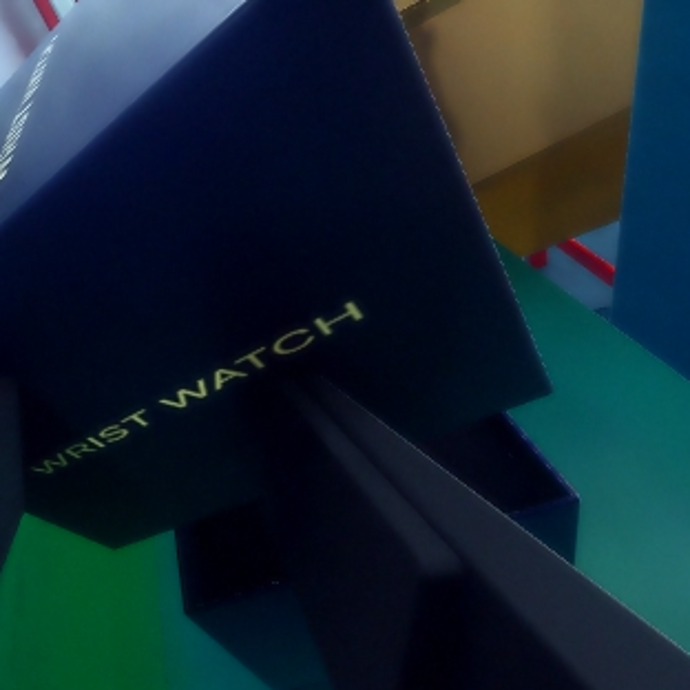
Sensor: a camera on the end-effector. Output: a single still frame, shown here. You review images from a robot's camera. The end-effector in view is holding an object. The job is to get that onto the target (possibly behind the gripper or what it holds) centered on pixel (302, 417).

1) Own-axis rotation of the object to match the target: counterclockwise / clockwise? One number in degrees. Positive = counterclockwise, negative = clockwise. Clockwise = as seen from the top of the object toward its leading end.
7

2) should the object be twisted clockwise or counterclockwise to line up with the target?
counterclockwise
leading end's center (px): (250, 325)
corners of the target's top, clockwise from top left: (154, 374), (390, 272), (587, 501), (181, 618)
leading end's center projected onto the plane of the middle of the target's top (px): (290, 407)
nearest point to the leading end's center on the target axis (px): (263, 334)

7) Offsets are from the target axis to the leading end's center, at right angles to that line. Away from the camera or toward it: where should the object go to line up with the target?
Toward it

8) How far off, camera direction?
5.4 mm too far from the camera.

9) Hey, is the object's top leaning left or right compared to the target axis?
left

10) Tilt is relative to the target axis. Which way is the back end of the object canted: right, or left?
It's canted left.

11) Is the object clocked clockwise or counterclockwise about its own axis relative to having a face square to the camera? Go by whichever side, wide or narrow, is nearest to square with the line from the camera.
clockwise

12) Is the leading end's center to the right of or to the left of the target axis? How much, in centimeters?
left, 0.19 cm

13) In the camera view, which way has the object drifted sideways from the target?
To the left

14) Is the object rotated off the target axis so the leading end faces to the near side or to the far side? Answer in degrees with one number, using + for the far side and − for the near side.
3

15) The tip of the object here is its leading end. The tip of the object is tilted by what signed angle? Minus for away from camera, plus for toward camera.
-3°
